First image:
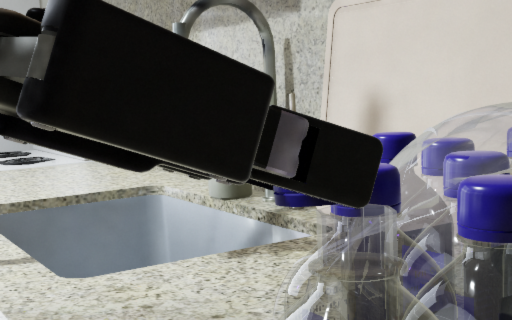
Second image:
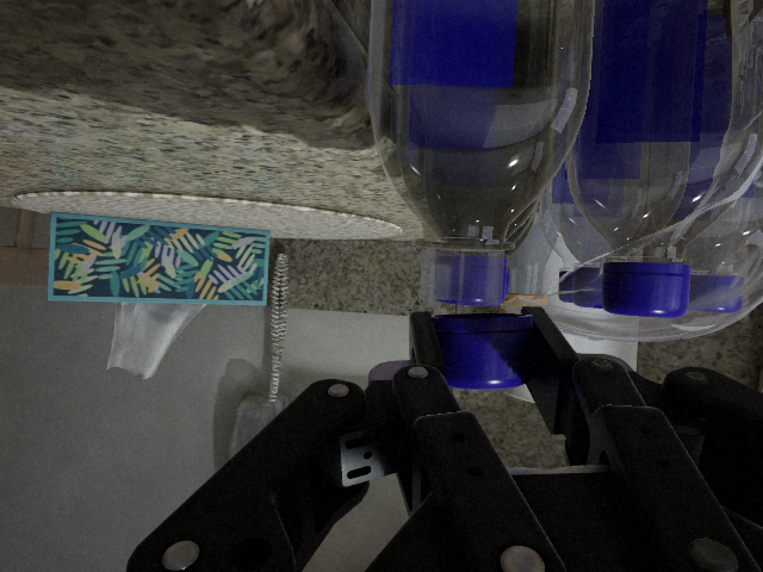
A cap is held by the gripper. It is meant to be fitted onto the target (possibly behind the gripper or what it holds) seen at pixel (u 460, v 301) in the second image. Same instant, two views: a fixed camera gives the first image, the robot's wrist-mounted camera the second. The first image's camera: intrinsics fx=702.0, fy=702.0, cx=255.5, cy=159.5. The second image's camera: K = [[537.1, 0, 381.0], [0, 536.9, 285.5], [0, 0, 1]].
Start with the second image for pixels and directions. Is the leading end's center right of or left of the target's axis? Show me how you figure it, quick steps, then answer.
Leading end at (479, 315), target at (460, 301)
Gap along the axis ≈ 3.5 mm
Pushed straight on, it lands at (480, 303)
Its miss has a component of 20.2 px right
Scale that way ≈ 3.3 px/mm
Offset = 20.2 / 3.3 = 6.1 mm
Final answer: Right
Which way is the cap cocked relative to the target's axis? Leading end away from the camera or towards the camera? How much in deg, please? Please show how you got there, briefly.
Leading end at (479, 315)
20 mm back along its center line: (481, 382)
If it were straight, that would be at (476, 382)
The difference has a component of 0.2 px towards the camera
At about 0.61 px/mm, that's 0.2 / 0.61 = 0.3 mm
Its back end leans asin(0.3 / 20) = 1° that way, so its leading end points away from the camera
Final answer: 1° away
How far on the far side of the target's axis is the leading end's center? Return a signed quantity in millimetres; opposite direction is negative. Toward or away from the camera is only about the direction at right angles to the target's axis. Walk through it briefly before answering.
The second image: leading end at (479, 315), target at (460, 301)
The first image: leading end at (322, 199), target at (355, 210)
Let g be the gap along the axis, d the offset away from the second image's camera, and s the offset to the right in the second image
s ≈ 6.1 mm
In the second image it looks 3.8 mm out along the axis: 1.0 g - 0.04 d = 3.8
In the first image it looks -10.4 mm across the axis (right is positive): 0.83 d - 0.56 s = -10.4
Solving: g = 3.5 mm, d = -8.4 mm
Final answer: -8.4
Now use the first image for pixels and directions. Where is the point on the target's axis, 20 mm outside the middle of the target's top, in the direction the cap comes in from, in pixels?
(353, 147)
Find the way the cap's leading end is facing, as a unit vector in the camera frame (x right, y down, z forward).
[0.09, 0.99, 0.05]
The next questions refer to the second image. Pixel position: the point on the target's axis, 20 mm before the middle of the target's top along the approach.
(456, 364)
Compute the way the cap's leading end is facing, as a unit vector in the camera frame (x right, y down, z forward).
[-0.02, -1.00, 0.01]
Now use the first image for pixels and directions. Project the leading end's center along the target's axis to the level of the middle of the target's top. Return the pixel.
(323, 210)
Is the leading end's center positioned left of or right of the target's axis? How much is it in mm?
10.4 mm left
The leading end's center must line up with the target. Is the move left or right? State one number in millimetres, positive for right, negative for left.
10.4
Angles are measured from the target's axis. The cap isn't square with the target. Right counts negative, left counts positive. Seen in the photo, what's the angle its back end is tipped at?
3°
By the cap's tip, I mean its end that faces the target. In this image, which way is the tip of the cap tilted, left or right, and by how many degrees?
Right, 3 degrees
